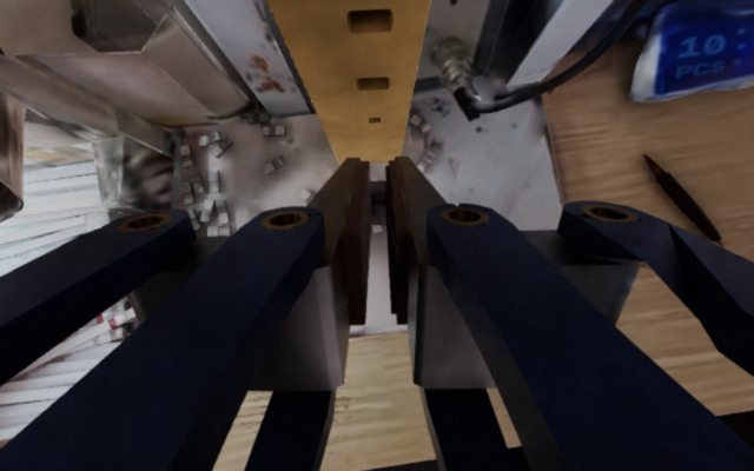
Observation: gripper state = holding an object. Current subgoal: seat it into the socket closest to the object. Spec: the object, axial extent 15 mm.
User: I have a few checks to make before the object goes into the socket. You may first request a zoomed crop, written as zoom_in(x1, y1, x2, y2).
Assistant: zoom_in(240, 40, 500, 300)
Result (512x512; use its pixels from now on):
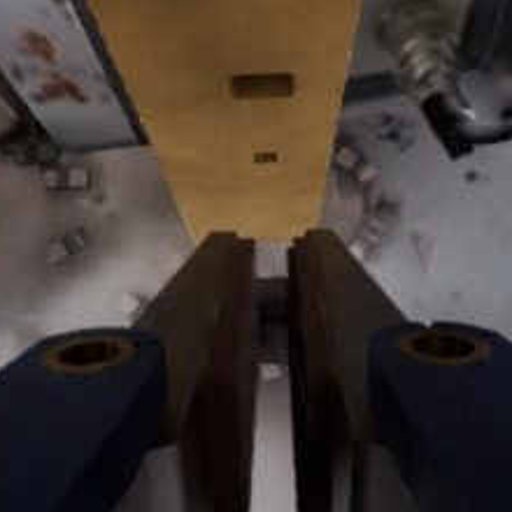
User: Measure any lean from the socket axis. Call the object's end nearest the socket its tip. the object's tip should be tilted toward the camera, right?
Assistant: no
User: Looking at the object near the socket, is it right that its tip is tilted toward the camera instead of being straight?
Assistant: Yes
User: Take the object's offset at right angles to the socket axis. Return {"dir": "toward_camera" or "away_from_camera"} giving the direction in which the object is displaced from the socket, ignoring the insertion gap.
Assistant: {"dir": "toward_camera"}
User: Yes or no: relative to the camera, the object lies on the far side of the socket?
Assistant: No
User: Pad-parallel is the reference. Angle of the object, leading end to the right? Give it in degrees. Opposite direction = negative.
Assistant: -1
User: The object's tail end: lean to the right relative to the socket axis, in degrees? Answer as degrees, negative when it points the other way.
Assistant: 0
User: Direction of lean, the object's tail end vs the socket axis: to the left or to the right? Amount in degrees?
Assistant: 0 deg
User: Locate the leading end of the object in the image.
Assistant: [270, 277]
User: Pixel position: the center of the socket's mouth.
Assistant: [262, 86]
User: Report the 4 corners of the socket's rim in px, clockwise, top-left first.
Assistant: [227, 75], [296, 72], [294, 96], [230, 99]
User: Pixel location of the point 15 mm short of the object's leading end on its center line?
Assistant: [274, 362]
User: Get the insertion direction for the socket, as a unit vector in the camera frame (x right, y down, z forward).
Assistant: [-0.04, -1.00, 0.08]
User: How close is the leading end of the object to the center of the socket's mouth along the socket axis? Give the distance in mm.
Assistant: 37.2 mm
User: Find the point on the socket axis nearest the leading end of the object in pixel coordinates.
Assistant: [270, 282]
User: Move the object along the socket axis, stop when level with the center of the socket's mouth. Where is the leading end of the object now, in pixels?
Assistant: [261, 76]
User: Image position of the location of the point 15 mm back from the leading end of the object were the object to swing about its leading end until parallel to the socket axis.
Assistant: [274, 362]
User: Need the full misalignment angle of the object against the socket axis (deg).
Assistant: 4 deg
